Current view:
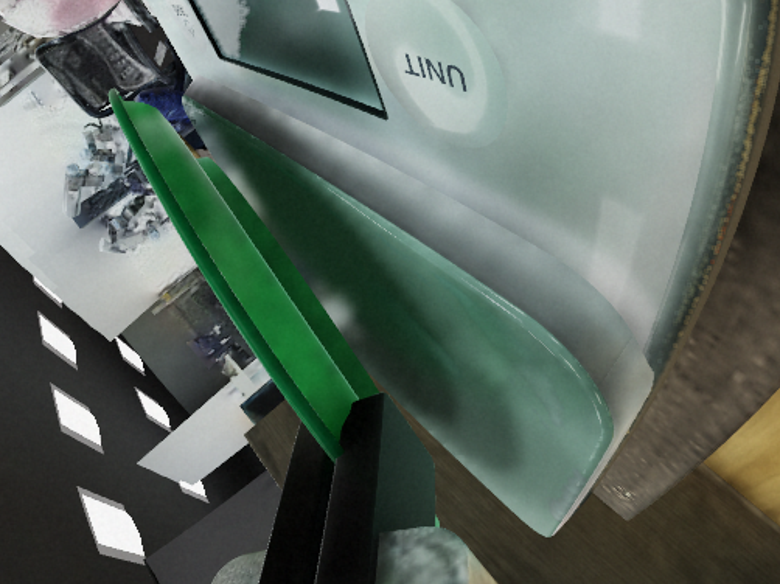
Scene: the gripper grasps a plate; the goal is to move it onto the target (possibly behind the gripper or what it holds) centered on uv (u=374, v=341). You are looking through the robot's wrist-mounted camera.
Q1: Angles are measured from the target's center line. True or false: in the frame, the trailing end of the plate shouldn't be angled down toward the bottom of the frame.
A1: False
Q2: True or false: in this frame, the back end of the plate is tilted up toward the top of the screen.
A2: True
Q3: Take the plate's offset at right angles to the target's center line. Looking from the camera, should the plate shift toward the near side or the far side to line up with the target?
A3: Near side
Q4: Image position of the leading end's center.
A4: (303, 310)
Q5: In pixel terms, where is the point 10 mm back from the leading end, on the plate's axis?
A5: (278, 327)
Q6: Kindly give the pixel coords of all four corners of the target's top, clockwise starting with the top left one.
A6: (168, 88), (630, 404), (545, 543), (323, 327)
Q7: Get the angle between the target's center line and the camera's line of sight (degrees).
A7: 82
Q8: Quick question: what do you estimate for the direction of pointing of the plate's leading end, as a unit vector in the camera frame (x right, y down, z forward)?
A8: [0.81, -0.55, 0.18]
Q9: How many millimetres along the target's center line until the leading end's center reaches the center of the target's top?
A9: 9.8 mm
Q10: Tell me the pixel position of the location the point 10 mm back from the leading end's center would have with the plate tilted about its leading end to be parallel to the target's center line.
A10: (280, 330)
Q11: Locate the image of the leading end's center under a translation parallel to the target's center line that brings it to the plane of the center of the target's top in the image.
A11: (326, 291)
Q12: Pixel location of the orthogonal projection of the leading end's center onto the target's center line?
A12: (350, 362)
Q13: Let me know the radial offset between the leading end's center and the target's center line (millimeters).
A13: 24.3
